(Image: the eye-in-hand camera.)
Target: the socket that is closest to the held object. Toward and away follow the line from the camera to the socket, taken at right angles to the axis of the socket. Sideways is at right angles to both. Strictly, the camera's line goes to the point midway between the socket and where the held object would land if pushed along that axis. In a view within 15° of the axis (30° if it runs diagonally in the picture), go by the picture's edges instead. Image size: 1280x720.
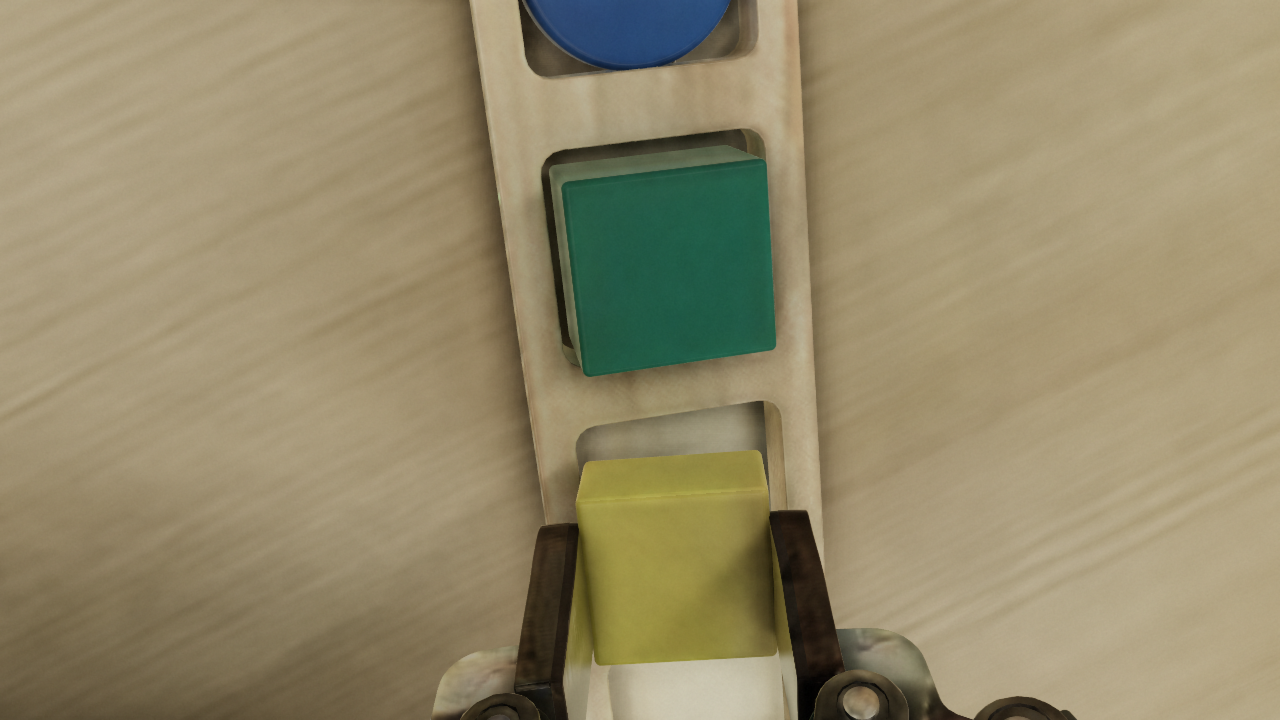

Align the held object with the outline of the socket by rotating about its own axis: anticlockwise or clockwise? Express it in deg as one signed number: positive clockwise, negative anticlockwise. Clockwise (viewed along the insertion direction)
-1
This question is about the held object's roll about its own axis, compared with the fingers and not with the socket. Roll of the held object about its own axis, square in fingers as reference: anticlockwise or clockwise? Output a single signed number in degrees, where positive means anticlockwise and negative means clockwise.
0
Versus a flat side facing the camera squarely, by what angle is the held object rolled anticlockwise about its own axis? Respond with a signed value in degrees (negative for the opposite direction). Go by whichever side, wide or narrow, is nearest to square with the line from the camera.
5
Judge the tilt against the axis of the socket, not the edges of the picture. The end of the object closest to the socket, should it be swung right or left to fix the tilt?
It should be swung left.
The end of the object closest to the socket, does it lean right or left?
It leans right.
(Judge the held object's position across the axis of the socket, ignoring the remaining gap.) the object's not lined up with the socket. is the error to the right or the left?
to the left
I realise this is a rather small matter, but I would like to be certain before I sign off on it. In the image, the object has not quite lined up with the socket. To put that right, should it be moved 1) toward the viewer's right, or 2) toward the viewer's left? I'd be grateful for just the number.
1
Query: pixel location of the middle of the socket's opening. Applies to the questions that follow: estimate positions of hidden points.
(687, 506)
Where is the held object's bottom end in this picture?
(678, 534)
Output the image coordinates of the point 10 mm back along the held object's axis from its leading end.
(678, 561)
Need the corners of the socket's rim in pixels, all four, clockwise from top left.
(573, 429), (781, 396), (791, 576), (597, 612)
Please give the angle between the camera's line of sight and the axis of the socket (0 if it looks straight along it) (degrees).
29
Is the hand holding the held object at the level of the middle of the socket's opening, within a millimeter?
no
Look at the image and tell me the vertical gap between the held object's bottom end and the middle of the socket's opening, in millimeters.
10.2
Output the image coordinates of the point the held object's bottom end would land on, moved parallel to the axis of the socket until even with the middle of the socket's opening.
(667, 509)
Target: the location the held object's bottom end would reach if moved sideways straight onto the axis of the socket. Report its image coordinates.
(699, 530)
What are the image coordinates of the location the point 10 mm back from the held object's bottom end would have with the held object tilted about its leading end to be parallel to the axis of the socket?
(690, 560)
